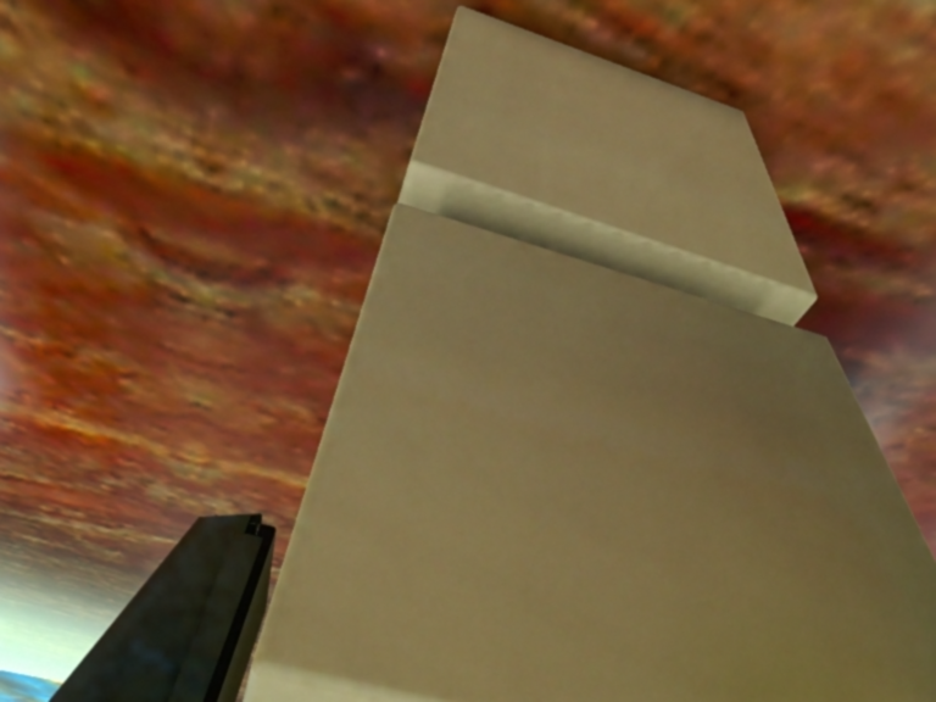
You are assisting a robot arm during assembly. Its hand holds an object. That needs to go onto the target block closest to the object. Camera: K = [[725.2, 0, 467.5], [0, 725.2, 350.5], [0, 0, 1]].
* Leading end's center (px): (539, 423)
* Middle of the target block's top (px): (540, 379)
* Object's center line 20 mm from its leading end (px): (539, 530)
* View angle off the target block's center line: 46°
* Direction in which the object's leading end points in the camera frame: [0.08, -0.64, 0.77]
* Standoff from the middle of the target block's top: 8.0 mm
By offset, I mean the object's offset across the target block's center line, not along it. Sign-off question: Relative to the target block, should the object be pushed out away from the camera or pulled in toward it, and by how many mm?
In toward the camera, 1.3 mm
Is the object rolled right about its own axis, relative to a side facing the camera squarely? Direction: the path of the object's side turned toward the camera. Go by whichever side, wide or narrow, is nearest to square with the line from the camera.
Yes
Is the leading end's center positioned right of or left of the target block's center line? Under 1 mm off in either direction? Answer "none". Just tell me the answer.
none
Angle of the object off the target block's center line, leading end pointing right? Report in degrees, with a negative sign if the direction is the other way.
-1
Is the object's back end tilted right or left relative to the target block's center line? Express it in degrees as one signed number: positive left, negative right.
-1
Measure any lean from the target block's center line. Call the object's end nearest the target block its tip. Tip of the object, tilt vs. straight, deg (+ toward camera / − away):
-4°
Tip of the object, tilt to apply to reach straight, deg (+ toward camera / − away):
4°
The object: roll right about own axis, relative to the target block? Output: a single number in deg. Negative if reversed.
-1
